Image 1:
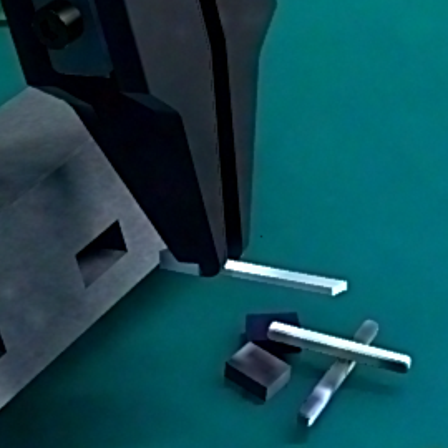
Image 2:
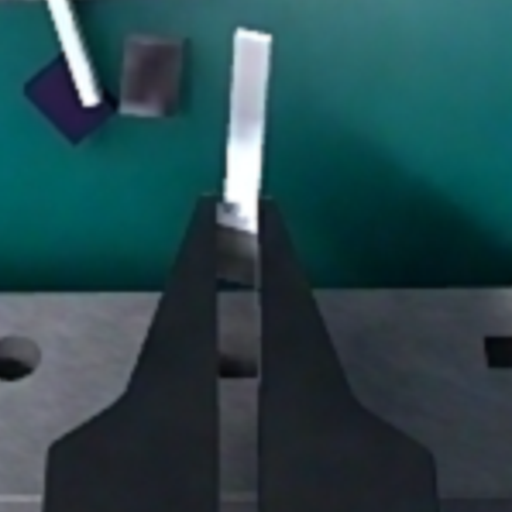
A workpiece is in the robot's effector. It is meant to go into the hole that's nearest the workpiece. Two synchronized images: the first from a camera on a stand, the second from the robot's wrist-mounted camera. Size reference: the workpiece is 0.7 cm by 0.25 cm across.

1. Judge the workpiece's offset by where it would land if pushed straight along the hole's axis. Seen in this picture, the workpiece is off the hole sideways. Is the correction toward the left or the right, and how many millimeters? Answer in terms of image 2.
Toward the right, 2 mm
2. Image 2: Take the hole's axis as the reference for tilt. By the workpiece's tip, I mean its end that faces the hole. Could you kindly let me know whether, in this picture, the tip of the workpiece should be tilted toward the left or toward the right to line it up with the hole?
The tip should be tilted toward the right.
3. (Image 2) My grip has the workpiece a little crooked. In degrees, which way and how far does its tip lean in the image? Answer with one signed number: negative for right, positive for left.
4°
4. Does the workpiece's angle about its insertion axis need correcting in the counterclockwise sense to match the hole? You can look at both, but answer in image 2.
Yes.
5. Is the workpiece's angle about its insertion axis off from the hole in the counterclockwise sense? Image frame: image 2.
No.
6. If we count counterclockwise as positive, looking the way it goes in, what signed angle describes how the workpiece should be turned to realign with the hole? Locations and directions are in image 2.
16°
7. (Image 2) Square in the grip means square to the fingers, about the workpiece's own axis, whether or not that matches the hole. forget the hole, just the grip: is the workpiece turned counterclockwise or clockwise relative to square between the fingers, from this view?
clockwise
